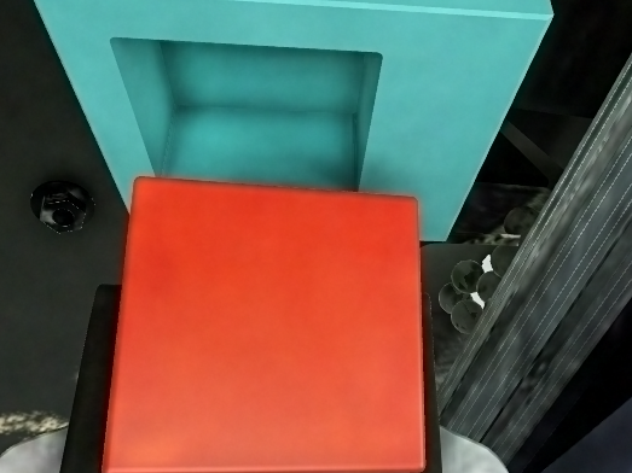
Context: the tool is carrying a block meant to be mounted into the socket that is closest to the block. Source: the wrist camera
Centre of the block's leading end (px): (270, 221)
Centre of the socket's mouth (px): (254, 130)
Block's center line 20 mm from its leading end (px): (266, 322)
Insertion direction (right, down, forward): [0.00, -0.86, 0.51]
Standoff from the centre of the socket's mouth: 19.5 mm

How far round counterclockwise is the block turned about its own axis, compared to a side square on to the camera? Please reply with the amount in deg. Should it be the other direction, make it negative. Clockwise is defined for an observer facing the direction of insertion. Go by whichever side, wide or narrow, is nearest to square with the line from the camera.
-4

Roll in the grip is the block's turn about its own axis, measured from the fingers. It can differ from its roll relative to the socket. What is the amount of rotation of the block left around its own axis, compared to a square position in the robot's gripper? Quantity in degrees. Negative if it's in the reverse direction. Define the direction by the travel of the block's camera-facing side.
-6

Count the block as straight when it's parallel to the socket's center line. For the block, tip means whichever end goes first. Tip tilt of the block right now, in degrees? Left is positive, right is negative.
+2°

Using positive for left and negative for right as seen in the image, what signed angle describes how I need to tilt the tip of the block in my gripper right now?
-2°

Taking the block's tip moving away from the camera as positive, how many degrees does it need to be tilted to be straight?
15°

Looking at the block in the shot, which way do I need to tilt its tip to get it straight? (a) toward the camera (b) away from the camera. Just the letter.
b

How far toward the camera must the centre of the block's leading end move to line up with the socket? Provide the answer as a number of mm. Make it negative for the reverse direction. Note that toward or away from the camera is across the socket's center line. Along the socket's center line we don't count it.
3.8

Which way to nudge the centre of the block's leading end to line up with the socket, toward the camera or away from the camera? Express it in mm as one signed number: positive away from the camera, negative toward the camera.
-3.8

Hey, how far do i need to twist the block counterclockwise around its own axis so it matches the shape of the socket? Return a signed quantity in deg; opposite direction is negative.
7
